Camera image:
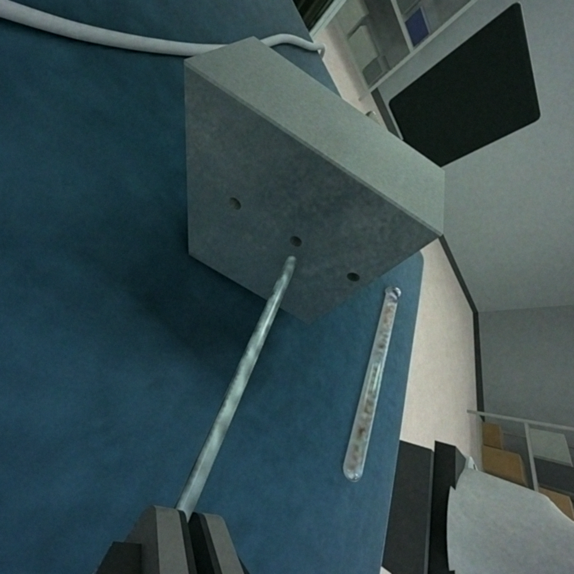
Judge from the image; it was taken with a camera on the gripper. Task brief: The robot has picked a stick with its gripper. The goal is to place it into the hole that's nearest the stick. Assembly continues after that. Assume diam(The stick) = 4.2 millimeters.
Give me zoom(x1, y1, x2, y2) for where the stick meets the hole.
zoom(230, 220, 350, 340)
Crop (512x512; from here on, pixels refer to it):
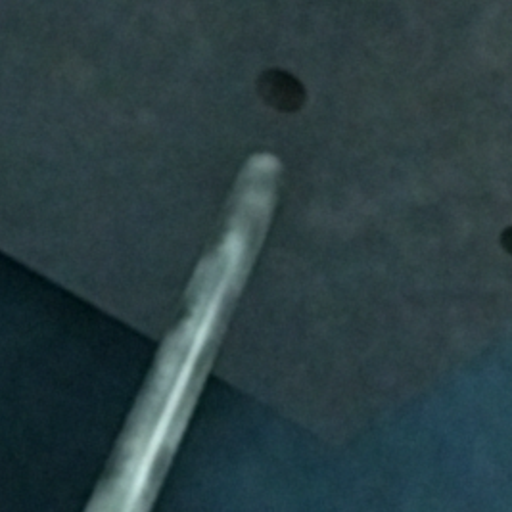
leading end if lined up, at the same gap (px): (251, 143)
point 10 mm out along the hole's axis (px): (241, 161)
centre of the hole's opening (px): (281, 90)
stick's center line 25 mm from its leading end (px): (171, 388)
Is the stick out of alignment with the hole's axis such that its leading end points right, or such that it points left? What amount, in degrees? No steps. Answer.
left, 4°
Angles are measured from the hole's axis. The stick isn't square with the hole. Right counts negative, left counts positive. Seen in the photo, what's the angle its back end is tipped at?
-4°
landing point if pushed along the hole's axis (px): (298, 111)
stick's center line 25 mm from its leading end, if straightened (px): (153, 377)
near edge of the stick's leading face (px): (276, 151)
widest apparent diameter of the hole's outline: 58 px
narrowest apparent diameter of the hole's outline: 40 px
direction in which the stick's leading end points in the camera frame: [0.33, -0.79, 0.52]
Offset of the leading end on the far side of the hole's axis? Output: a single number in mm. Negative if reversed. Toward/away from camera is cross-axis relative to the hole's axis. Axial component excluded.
1.4
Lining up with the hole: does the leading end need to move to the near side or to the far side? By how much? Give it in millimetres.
near side, 1.4 mm
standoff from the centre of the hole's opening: 7.5 mm
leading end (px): (269, 164)
